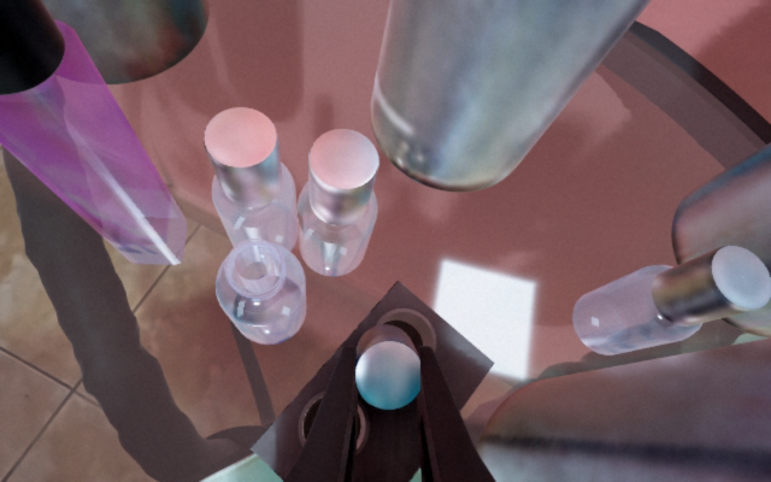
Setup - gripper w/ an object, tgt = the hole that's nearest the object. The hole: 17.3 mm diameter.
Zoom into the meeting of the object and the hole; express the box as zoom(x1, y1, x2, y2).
zoom(260, 290, 450, 480)
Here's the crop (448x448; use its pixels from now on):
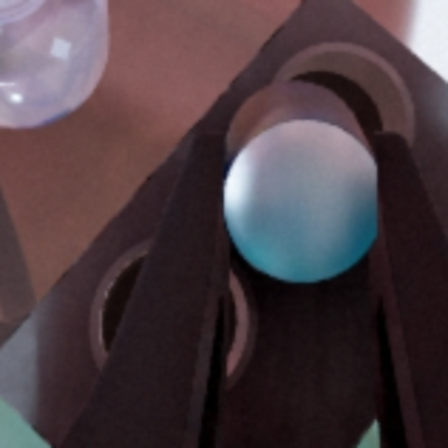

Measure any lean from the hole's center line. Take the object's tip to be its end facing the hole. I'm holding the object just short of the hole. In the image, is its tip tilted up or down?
Up

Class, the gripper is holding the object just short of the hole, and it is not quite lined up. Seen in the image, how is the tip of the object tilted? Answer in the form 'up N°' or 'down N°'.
up 20.5°

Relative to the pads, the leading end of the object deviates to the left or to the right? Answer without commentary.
Left

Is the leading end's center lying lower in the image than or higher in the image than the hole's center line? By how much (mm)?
4 mm lower

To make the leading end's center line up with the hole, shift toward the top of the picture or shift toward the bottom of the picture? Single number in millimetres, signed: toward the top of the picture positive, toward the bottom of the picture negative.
4
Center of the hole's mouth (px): [339, 119]
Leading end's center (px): [294, 150]
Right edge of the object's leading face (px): [362, 152]
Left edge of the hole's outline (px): [271, 117]
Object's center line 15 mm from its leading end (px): [300, 183]
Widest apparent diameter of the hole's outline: 140 px
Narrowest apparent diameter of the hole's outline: 133 px
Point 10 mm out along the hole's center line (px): [355, 106]
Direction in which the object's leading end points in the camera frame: [-0.05, 0.00, 1.00]

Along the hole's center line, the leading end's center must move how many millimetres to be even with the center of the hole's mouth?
Can't tell exactly when looking along the axis: probably 0 to 8 mm. A look from the side would settle it.
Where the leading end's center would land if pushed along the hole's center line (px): [289, 154]
